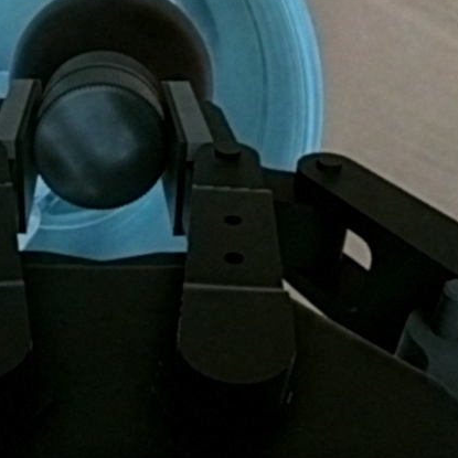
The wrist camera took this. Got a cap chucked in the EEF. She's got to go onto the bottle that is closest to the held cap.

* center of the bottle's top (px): (102, 113)
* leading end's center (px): (100, 124)
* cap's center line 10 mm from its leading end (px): (100, 138)
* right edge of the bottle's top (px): (165, 114)
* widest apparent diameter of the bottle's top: 125 px
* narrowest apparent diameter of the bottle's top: 120 px
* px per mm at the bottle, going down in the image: 3.8
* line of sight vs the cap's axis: 18.9°
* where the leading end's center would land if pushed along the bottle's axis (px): (104, 113)
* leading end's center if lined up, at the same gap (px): (98, 123)
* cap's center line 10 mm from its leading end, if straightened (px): (96, 135)

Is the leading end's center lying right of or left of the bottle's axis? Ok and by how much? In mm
0.5 mm right

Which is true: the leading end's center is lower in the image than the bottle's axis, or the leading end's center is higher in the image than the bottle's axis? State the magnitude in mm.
0.1 mm lower

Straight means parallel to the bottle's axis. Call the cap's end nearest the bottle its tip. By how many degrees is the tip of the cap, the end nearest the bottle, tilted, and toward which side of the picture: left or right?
4.6° to the left

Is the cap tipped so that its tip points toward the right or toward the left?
Its tip points toward the left.

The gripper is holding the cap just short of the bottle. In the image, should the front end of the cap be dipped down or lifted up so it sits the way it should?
down

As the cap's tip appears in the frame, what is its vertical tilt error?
Tip tilted up
